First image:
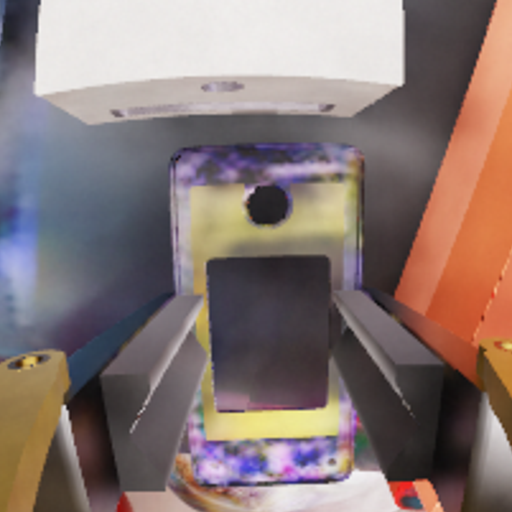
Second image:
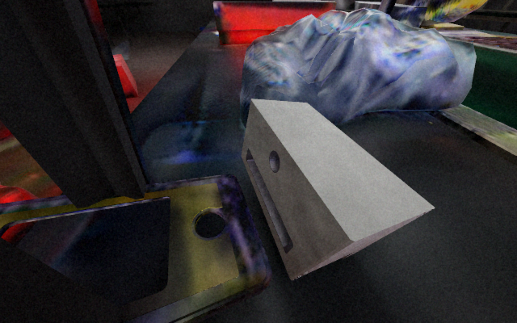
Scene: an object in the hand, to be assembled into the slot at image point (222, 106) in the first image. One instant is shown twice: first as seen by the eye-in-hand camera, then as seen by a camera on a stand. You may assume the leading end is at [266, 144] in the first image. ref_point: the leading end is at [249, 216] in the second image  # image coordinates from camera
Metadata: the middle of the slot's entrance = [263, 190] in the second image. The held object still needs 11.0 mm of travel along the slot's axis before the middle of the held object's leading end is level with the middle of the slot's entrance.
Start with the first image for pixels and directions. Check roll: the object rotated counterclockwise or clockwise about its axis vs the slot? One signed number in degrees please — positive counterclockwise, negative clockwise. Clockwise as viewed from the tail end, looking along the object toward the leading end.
+5
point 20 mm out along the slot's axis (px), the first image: [222, 177]
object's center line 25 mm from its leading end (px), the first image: [267, 233]
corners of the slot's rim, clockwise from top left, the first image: [116, 110], [328, 104], [321, 110], [123, 116]
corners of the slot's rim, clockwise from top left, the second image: [249, 150], [290, 240], [283, 248], [246, 160]
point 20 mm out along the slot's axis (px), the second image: [224, 197]
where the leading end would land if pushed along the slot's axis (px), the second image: [271, 211]
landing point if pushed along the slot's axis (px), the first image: [267, 106]
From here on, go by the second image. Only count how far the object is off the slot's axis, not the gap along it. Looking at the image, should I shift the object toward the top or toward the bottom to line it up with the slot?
Shift it toward the top of the image.
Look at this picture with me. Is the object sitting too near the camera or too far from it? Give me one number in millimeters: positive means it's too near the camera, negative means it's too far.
+5.0 mm
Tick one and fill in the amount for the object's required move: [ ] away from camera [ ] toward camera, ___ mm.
Away from camera, 5.0 mm
